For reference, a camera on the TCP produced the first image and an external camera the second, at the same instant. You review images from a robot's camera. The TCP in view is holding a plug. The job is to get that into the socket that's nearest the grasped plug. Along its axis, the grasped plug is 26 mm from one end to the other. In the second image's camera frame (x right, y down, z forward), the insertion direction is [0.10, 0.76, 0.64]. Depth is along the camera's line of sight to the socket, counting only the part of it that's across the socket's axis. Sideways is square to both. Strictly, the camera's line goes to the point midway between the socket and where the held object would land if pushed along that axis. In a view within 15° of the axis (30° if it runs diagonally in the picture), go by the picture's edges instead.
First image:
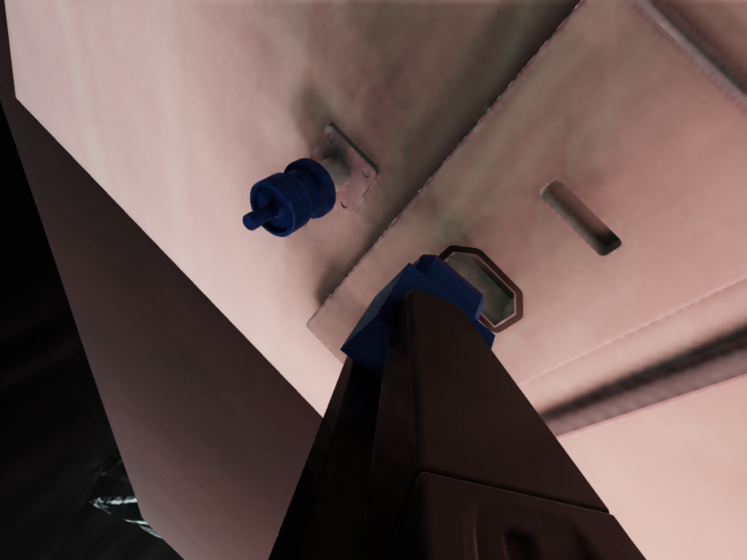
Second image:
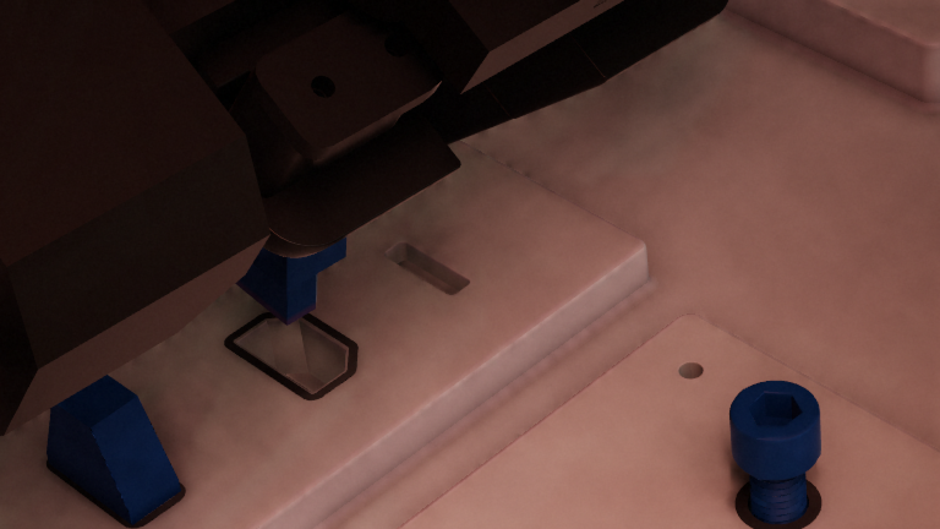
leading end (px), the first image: (447, 285)
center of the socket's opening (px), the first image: (479, 286)
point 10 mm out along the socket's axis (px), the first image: (461, 310)
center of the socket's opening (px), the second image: (298, 349)
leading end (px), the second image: (271, 286)
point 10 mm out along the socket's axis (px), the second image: (289, 301)
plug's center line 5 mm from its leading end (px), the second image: (271, 262)
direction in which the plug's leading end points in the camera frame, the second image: [-0.05, 0.73, 0.68]
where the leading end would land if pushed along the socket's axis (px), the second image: (280, 329)
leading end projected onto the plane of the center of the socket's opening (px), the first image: (464, 264)

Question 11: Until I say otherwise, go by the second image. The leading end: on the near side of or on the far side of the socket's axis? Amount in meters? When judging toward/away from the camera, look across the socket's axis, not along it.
far side, 0.0056 m

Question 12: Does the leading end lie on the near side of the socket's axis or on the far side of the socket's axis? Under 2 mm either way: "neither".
far side

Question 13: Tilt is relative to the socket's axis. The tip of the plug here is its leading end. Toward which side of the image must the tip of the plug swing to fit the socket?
Right

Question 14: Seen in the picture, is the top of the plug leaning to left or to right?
right

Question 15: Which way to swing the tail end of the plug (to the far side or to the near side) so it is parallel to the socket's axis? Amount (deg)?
far side, 4.9 degrees

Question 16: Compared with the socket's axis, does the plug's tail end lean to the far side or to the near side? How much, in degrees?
near side, 4.9 degrees

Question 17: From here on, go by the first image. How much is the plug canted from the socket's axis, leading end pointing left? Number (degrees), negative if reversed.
9.3

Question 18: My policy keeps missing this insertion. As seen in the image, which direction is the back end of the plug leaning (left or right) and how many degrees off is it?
Right, 9.3 degrees
